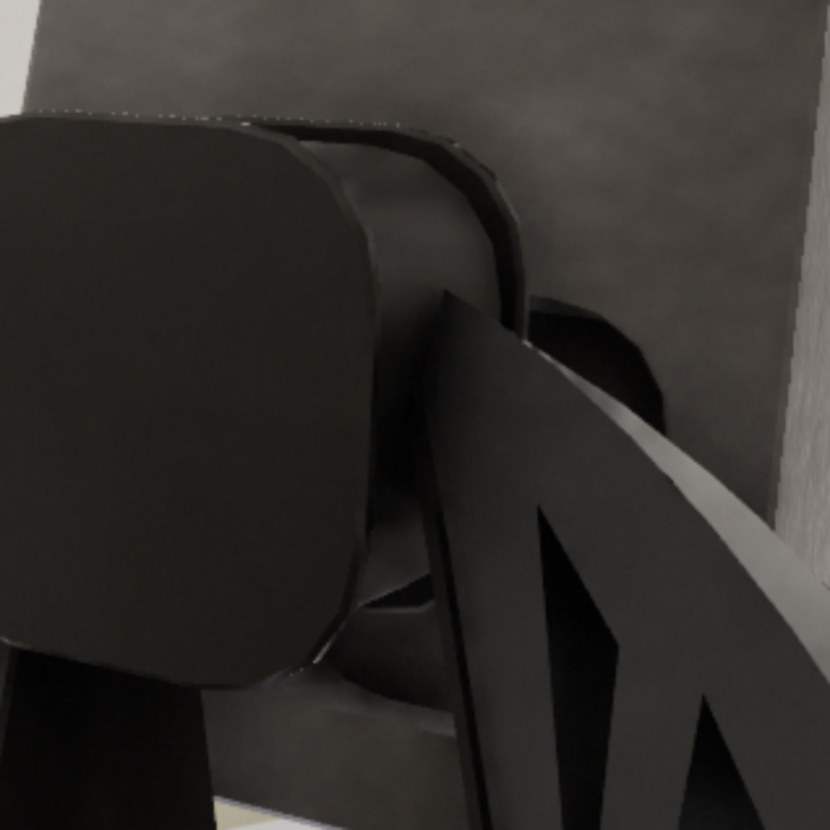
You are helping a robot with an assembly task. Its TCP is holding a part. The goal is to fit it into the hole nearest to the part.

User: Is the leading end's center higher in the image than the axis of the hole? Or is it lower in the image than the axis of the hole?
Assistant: higher
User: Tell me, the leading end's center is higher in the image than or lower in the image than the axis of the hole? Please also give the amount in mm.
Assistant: higher, 7.7 mm
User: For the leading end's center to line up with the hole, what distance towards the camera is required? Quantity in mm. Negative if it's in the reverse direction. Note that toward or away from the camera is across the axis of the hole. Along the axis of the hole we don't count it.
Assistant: -0.5
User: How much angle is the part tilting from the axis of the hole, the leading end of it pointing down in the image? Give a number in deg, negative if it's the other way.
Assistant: -11
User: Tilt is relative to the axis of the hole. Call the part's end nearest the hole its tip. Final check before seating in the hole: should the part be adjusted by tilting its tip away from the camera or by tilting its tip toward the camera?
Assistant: It should be adjusted by tilting its tip 4° away from the camera.
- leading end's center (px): [311, 354]
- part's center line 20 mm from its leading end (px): [125, 389]
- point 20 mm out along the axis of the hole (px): [333, 492]
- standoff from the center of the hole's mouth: 28.4 mm
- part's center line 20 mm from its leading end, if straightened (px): [158, 314]
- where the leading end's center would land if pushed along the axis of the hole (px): [462, 394]
